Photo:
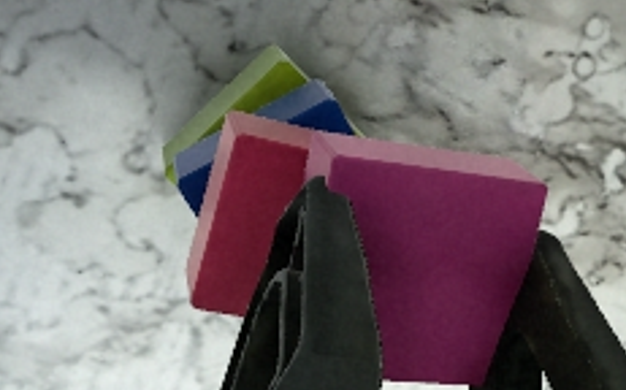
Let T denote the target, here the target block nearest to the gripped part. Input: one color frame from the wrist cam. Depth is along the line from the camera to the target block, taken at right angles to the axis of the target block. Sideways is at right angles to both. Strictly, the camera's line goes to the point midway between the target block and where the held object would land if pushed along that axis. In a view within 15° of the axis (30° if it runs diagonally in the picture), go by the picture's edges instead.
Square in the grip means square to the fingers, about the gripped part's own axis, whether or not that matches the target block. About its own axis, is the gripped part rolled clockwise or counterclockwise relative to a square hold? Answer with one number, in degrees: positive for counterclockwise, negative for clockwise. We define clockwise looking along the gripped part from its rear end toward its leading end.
7
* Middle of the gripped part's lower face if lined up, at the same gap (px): (327, 286)
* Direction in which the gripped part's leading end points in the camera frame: [-0.32, -0.32, 0.89]

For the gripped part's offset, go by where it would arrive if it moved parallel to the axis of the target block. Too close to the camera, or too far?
Too close.

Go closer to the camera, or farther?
Farther.
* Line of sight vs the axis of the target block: 24°

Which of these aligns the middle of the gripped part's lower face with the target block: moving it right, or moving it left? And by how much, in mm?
Left, 11.3 mm
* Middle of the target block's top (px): (308, 243)
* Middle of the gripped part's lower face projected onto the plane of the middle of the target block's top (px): (370, 205)

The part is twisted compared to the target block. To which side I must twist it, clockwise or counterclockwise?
Clockwise

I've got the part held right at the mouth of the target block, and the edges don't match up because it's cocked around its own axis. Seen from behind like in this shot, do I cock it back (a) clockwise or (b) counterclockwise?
a
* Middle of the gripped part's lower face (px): (395, 244)
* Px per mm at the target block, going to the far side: 5.8
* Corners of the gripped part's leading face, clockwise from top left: (311, 129), (512, 158), (468, 346), (276, 333)
